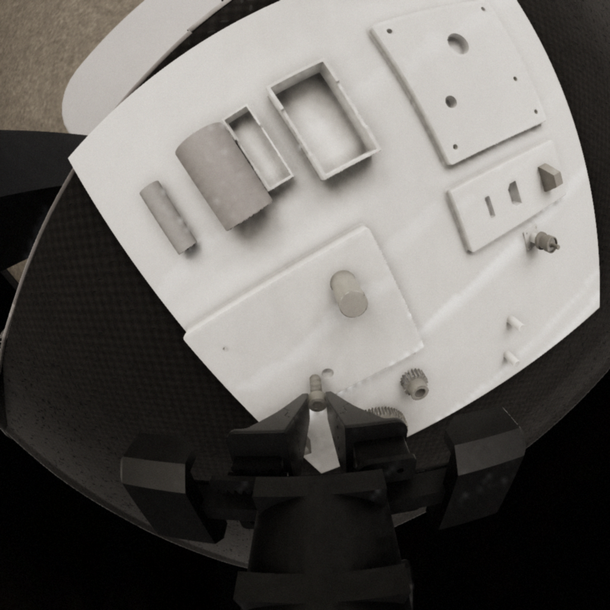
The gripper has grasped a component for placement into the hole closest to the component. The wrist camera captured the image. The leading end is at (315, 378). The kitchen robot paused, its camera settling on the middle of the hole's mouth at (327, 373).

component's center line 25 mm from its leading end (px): (317, 401)
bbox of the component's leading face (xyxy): [309, 374, 320, 382]
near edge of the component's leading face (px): (314, 374)
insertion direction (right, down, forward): [-0.05, -0.41, 0.91]
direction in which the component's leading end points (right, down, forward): [-0.04, -0.42, 0.91]
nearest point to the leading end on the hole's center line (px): (328, 379)
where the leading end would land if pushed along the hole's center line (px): (314, 372)
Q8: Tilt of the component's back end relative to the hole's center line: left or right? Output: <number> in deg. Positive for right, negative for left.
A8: -1
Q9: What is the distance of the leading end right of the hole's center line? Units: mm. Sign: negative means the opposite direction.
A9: -10
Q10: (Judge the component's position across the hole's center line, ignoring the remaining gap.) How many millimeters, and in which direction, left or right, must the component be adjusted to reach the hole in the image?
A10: 10 mm, right
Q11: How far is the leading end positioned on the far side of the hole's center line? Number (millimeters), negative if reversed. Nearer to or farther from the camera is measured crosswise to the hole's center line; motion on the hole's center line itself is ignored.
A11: -3
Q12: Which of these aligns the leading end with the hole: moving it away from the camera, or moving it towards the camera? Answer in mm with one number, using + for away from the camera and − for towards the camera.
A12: 3
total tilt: 1°
